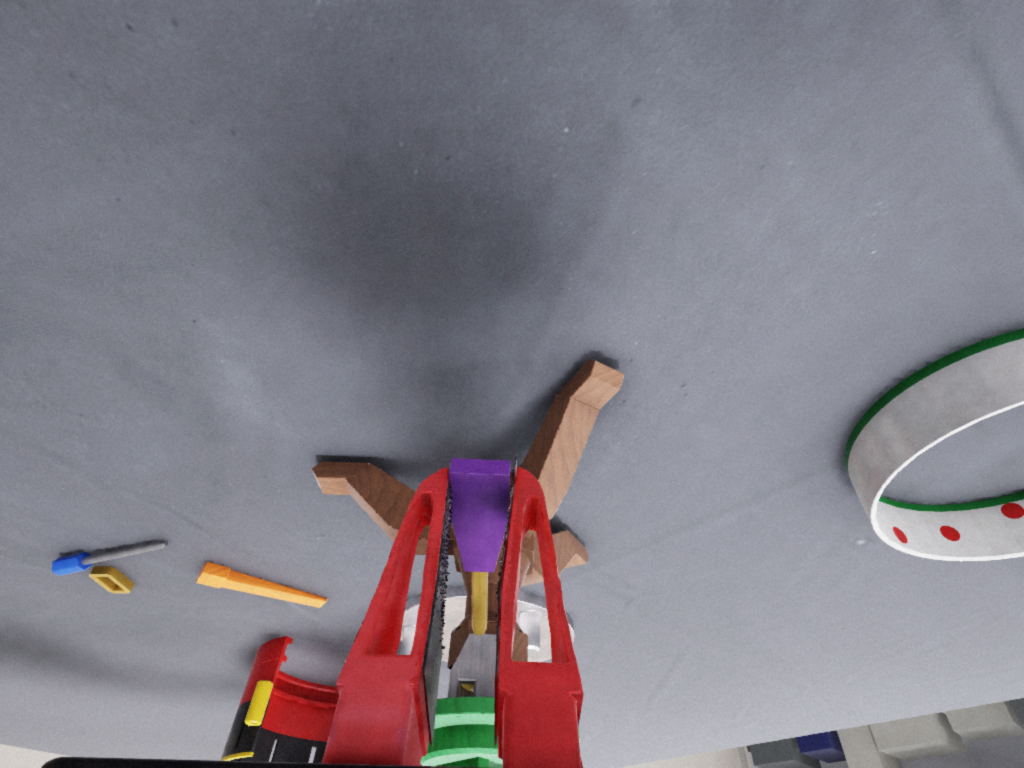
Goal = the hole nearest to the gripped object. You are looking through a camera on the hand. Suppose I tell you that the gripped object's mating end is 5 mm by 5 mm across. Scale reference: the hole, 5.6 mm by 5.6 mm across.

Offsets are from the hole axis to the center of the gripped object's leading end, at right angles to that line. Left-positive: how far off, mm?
-7.2 mm
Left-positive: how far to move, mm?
7.2 mm
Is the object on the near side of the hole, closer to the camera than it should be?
No
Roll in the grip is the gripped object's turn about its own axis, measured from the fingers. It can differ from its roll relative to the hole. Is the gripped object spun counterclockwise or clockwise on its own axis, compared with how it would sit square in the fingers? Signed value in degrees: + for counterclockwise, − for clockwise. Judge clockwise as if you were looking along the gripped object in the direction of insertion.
-1
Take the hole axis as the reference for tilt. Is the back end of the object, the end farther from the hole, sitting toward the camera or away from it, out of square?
Away from it
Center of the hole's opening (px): [466, 688]
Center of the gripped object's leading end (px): [479, 629]
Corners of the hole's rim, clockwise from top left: [459, 679], [475, 680], [473, 698], [457, 697]
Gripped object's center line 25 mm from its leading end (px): [479, 583]
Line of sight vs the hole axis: 17 deg
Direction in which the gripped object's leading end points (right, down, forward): [-0.03, 0.83, 0.56]
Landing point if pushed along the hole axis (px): [482, 661]
